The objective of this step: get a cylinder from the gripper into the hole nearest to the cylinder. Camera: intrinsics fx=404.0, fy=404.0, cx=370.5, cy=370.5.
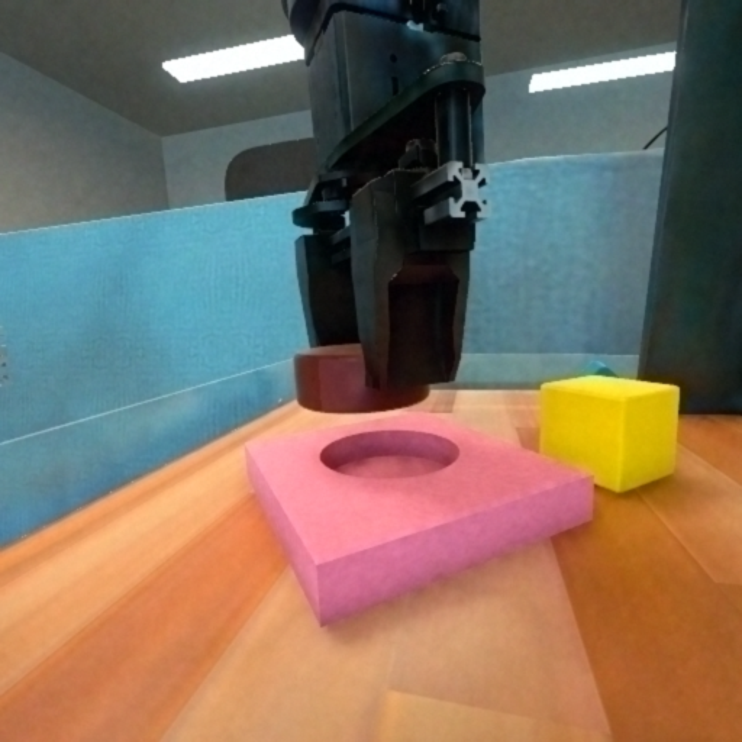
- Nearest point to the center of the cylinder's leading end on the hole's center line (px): (387, 400)
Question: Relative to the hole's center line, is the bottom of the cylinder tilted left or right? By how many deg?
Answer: Right, 1°
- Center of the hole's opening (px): (389, 450)
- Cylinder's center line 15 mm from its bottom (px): (360, 352)
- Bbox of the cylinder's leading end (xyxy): [297, 387, 429, 415]
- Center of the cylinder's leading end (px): (363, 399)
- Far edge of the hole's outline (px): (386, 430)
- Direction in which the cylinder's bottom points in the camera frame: [0.06, 0.99, 0.14]
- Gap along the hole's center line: 16.3 mm
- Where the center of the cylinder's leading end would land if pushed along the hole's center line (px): (366, 448)
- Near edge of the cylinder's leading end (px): (362, 415)
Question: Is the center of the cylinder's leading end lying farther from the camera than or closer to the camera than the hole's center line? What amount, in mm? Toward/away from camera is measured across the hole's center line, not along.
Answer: Farther, 3.1 mm
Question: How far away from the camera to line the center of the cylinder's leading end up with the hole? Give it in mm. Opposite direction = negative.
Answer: -3.1
